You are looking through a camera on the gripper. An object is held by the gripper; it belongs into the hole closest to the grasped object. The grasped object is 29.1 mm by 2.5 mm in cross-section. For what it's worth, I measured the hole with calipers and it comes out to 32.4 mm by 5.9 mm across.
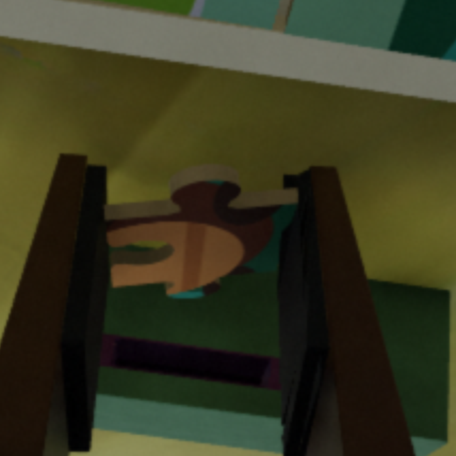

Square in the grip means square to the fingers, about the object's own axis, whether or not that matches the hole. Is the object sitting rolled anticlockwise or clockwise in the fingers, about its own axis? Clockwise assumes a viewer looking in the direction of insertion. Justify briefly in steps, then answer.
Across its leading end, its midline runs from x=172, y=293 to x=210, y=289
Square in the fingers, that would run from x=172, y=291 to x=211, y=292
So it's rolled about 9° anticlockwise
Answer: Anticlockwise
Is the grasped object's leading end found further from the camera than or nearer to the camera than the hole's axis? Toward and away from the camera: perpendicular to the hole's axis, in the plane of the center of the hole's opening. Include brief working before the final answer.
Leading end at x=191, y=291, hole at x=191, y=361
Gap along the axis ≈ 20.7 mm
Pushed straight in, it lands at x=185, y=326
Its miss has a component of 33.4 px further from the camera
Scale that way ≈ 4.64 px/mm
Offset = 33.4 / 4.64 = 7.2 mm
Answer: Further
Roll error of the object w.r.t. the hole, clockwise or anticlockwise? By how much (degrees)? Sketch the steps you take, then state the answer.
Across its leading end, its midline runs from x=172, y=293 to x=210, y=289
Matched to the hole, that would run from x=172, y=289 to x=210, y=294
So it's rolled about 14° anticlockwise
Answer: Anticlockwise, 14°
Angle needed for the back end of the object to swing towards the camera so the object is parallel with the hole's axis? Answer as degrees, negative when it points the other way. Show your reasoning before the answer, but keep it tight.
If it were straight, the object would be seen about 21° from end-on
It's seen about 19° from end-on
Its back end leans 21 - 19 = 2° nearer to the camera, so its leading end points further from the camera
Answer: -2
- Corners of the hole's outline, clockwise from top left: x=115, y=337, x=271, y=359, x=268, y=386, x=110, y=364
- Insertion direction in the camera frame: [-0.10, 0.39, 0.91]
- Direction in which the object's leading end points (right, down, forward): [-0.08, 0.38, 0.92]
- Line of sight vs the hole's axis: 17°
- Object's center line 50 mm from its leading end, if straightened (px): x=214, y=166
